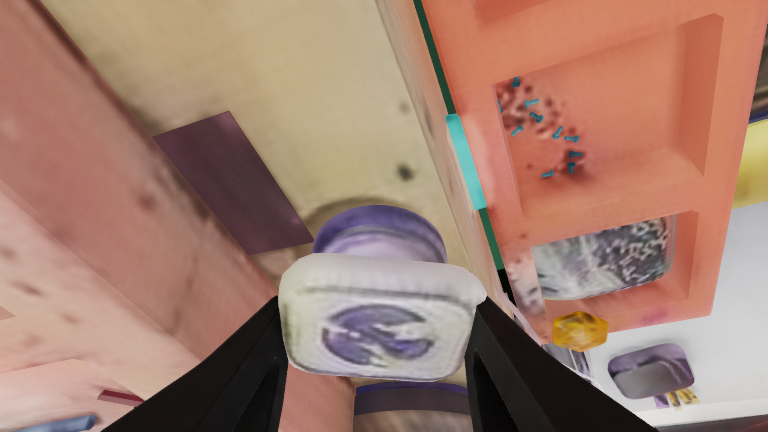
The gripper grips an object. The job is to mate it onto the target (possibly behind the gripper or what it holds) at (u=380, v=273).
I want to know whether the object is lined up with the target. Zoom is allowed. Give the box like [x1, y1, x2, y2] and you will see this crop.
[220, 142, 510, 432]
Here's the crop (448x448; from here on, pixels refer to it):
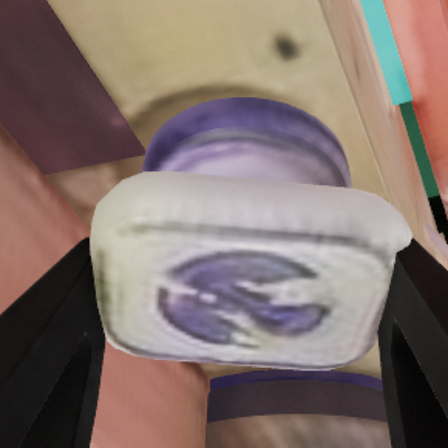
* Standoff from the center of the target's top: 7.1 mm
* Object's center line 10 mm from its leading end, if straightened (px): (245, 305)
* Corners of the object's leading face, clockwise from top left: (107, 157), (410, 187), (353, 323), (109, 303)
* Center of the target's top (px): (247, 202)
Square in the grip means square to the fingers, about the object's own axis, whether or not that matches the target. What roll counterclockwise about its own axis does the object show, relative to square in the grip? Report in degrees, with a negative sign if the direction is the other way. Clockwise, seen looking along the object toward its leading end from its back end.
-7.0
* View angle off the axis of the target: 50.5 deg
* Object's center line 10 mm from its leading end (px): (245, 304)
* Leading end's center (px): (246, 250)
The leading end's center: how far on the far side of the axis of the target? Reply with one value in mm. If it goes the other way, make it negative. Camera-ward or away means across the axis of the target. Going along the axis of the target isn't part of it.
3.6
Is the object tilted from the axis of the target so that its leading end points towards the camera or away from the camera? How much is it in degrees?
Away, 1.5 deg
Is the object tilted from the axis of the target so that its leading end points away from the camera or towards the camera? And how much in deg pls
Away, 1.5 deg
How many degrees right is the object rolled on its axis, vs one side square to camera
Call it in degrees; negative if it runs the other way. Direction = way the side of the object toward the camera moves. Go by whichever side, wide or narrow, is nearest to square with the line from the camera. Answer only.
6.5
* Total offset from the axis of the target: 3.6 mm
